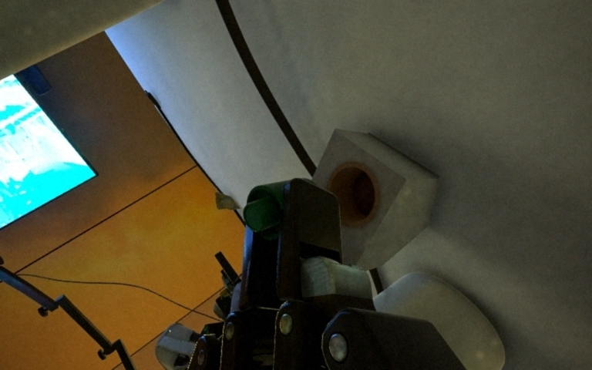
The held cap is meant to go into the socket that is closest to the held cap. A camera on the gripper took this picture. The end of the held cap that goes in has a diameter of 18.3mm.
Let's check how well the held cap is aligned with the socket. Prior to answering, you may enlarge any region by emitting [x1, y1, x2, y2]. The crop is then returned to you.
[210, 90, 420, 300]
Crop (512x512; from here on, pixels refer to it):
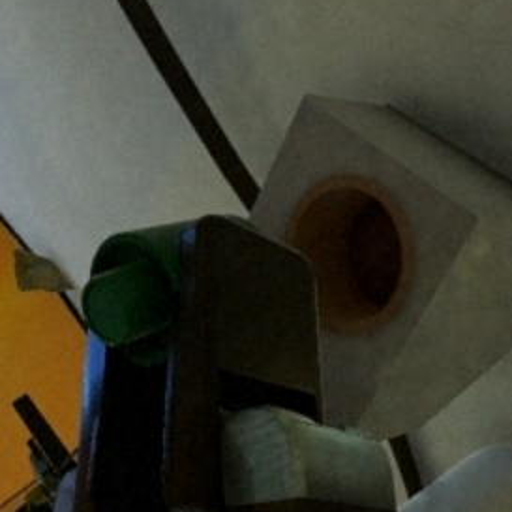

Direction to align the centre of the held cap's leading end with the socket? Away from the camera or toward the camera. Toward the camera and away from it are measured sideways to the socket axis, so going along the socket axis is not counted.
toward

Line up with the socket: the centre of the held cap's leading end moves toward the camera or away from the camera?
toward

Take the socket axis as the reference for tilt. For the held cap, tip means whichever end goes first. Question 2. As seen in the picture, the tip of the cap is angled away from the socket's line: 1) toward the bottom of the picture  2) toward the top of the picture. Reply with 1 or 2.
2

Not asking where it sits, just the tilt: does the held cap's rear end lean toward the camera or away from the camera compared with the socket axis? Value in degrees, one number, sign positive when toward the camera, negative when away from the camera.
3

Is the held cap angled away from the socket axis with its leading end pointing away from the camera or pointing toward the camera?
away
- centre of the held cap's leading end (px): [235, 261]
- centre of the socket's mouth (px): [343, 254]
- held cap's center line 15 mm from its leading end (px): [169, 287]
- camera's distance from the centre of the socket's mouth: 14.1 cm
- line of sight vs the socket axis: 37°

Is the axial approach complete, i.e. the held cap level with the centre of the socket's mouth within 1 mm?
no
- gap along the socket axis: 21.7 mm
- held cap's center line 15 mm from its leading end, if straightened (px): [162, 266]
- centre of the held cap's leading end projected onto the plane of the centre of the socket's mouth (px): [322, 256]
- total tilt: 12°
